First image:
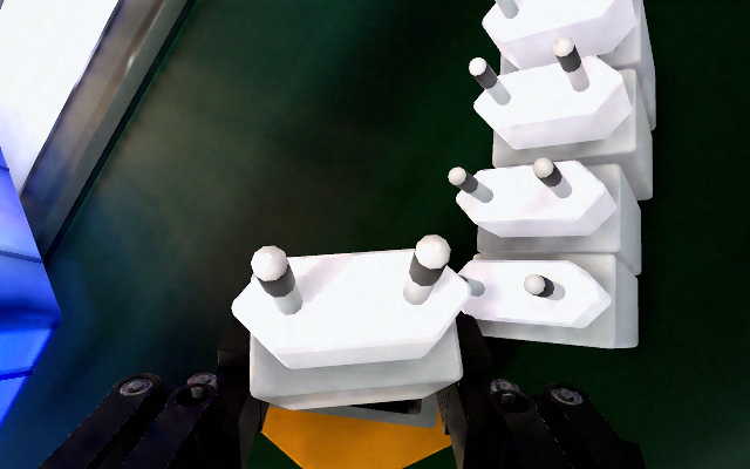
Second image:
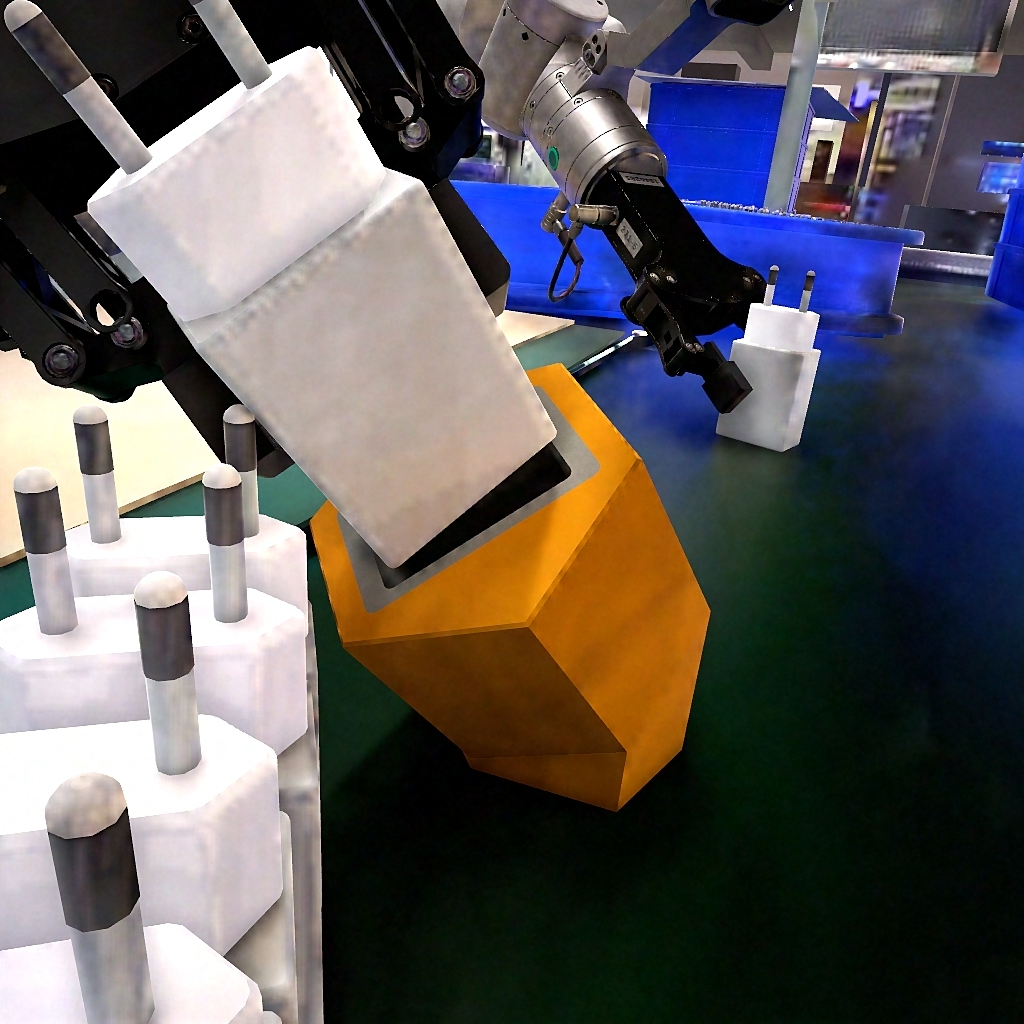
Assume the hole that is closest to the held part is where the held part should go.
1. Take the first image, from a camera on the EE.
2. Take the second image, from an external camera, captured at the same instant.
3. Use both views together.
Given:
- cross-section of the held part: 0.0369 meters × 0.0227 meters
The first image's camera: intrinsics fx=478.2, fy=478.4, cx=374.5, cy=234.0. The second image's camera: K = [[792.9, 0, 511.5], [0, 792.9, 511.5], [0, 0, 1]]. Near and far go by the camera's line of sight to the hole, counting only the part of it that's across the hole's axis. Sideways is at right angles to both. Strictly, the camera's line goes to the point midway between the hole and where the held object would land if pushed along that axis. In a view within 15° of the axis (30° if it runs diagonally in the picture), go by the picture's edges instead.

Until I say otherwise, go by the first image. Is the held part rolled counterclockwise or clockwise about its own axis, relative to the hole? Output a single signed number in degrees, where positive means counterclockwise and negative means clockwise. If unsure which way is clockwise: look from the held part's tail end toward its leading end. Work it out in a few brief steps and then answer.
Across its leading end, its midline runs from (287, 366) to (421, 354)
Matched to the hole, that would run from (288, 351) to (422, 369)
So it's rolled about 12° counterclockwise
Answer: 12

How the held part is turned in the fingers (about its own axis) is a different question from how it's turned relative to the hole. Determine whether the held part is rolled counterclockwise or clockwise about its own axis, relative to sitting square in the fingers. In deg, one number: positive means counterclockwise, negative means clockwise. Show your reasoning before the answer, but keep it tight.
Across its leading end, its midline runs from (287, 366) to (421, 354)
Square in the fingers, that would run from (287, 359) to (422, 361)
So it's rolled about 6° counterclockwise
Answer: 6

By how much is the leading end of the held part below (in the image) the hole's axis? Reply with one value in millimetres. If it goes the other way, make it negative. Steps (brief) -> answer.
Leading end at (355, 360), hole at (356, 361)
Gap along the axis ≈ 4.2 mm
Pushed straight in, it lands at (354, 363)
Its miss has a component of 1.6 px down in the image
Scale that way ≈ 3.63 px/mm
Offset = 1.6 / 3.63 = 0.4 mm
Answer: 0.4

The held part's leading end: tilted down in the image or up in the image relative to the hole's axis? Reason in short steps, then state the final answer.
Leading end at (355, 360)
50 mm back along its center line: (354, 321)
If it were straight, that would be at (358, 309)
The difference has a component of 11.6 px down in the image
At about 5.53 px/mm, that's 11.6 / 5.53 = 2.1 mm
Its tail end leans asin(2.1 / 50) = 2° that way, so its leading end points up in the image
Answer: up

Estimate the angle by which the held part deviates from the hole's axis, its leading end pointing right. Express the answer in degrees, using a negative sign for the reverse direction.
1
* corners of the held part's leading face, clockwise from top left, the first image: (286, 324), (417, 314), (427, 398), (287, 410)
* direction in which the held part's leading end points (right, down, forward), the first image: [-0.03, 0.38, 0.92]
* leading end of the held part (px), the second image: (449, 475)
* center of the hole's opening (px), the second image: (458, 492)
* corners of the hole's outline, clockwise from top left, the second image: (357, 508), (523, 402), (574, 473), (386, 592)
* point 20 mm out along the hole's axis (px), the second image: (404, 418)
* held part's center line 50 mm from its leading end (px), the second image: (281, 236)
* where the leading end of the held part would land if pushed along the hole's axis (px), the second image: (460, 489)
